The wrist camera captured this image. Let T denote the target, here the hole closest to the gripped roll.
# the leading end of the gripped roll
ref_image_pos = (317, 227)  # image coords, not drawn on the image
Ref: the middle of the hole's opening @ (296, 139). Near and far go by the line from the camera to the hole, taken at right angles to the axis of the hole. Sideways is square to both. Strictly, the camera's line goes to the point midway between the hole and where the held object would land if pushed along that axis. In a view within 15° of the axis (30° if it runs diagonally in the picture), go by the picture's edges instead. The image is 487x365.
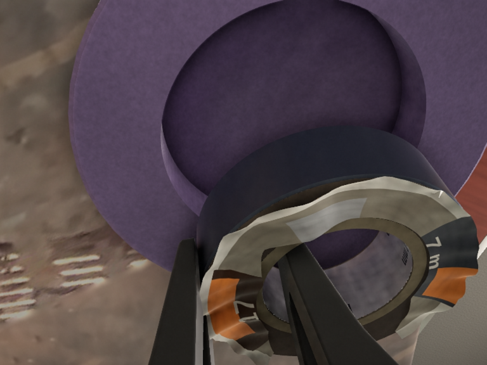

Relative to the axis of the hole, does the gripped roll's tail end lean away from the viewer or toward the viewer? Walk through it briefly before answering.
If it were straight, the gripped roll would be seen about 43° from end-on
It's seen about 48° from end-on
Its tail end leans 48 - 43 = 5° away from the viewer, so its leading end points toward the viewer
So: Away

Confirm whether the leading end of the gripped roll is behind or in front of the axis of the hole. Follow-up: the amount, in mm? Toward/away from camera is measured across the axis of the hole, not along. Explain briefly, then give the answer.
Leading end at (317, 227), hole at (296, 139)
Gap along the axis ≈ 5.9 mm
Pushed straight in, it lands at (311, 213)
Its miss has a component of 73.4 px away from the viewer
Scale that way ≈ 3.24 px/mm
Offset = 73.4 / 3.24 = 22.7 mm
So: 22.7 mm behind

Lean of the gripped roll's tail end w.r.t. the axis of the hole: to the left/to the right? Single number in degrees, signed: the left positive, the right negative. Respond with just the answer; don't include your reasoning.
3

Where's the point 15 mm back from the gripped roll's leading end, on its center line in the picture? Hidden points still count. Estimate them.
(334, 273)

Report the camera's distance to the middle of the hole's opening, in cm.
10.9 cm

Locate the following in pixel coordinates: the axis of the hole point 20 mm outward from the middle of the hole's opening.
(320, 186)

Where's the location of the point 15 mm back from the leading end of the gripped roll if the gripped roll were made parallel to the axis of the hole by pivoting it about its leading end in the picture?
(336, 269)
